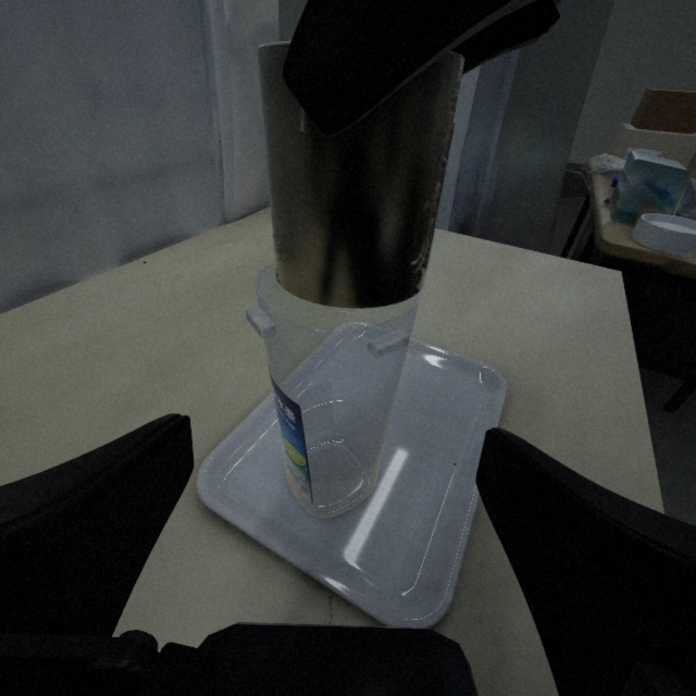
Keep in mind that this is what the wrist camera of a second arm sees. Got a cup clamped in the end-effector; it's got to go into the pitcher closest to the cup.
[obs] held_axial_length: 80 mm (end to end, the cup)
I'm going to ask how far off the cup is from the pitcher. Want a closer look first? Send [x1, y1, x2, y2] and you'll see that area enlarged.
[100, 10, 470, 380]
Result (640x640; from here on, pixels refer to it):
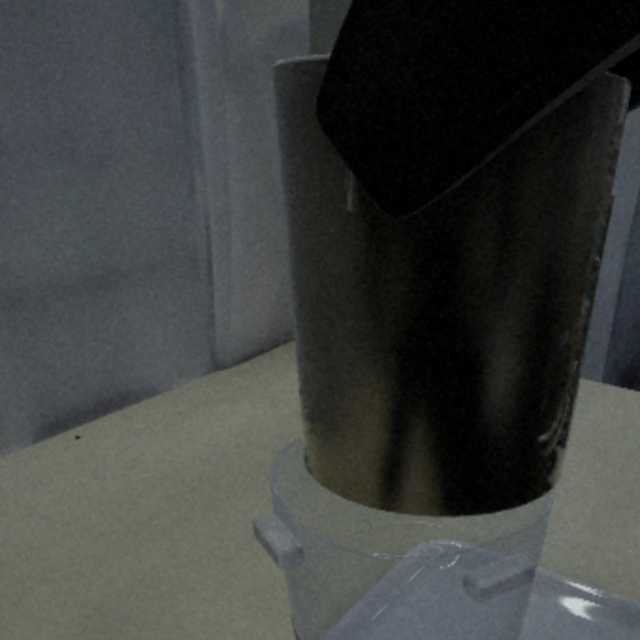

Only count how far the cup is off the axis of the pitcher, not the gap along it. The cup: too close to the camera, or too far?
Too close

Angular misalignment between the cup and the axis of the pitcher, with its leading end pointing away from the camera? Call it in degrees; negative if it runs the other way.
-4

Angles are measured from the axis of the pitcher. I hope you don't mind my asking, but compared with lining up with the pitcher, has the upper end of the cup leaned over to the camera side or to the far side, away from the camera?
Far side

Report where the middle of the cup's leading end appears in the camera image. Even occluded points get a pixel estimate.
(433, 457)

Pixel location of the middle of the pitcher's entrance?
(410, 472)

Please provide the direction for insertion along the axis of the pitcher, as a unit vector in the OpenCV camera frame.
[-0.05, 0.78, 0.62]

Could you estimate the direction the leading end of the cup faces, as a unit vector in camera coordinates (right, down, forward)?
[-0.04, 0.82, 0.57]

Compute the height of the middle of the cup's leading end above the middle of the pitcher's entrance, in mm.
6.4 mm

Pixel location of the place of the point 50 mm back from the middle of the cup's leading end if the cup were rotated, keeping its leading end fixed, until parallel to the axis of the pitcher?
(445, 253)

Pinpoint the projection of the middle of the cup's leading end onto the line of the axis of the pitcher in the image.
(411, 451)

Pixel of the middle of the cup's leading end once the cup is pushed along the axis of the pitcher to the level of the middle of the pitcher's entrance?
(432, 477)
